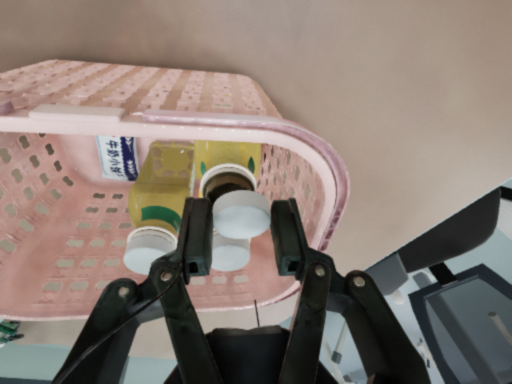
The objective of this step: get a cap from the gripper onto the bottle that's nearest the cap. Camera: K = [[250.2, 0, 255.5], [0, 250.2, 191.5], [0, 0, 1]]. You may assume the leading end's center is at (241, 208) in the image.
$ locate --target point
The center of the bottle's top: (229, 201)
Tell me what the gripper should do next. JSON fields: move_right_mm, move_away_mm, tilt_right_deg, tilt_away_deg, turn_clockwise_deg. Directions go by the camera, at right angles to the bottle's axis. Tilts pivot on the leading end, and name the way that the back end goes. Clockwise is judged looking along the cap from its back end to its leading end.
{"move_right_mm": -8.1, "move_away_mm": 0.0, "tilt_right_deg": 1, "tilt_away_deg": -9, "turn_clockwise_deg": 0}
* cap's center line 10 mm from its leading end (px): (242, 220)
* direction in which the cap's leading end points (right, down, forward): [-0.08, -0.75, 0.66]
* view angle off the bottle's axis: 41.7°
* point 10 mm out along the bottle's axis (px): (229, 211)
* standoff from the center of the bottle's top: 8.5 mm
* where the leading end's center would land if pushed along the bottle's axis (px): (240, 200)
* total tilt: 8.9°
